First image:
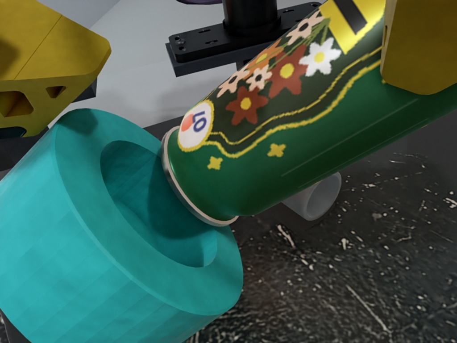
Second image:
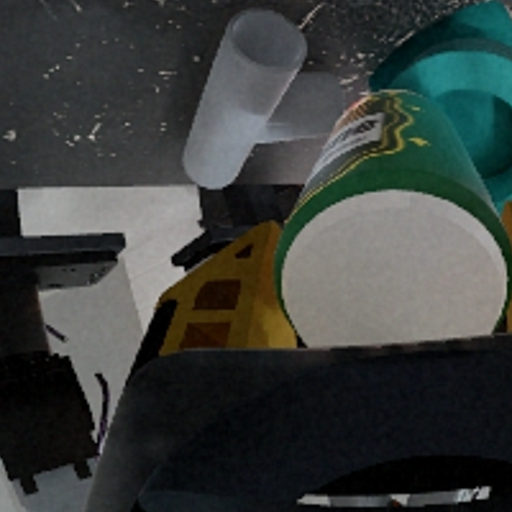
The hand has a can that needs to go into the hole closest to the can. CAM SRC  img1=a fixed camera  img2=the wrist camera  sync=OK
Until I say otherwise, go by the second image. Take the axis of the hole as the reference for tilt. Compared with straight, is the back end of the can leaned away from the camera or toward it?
Toward the camera

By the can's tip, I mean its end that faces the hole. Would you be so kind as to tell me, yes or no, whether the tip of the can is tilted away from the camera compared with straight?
Yes

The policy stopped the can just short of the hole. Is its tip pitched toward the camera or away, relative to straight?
Its tip is pitched away from the camera.

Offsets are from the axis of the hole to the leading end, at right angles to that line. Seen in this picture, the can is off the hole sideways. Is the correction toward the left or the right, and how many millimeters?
Toward the right, 32 mm

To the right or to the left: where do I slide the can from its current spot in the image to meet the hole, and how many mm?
To the right, 32 mm

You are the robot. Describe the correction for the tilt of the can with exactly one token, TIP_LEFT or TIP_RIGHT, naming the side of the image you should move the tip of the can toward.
TIP_RIGHT

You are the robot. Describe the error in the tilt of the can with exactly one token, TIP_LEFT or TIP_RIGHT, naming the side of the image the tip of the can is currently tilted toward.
TIP_LEFT
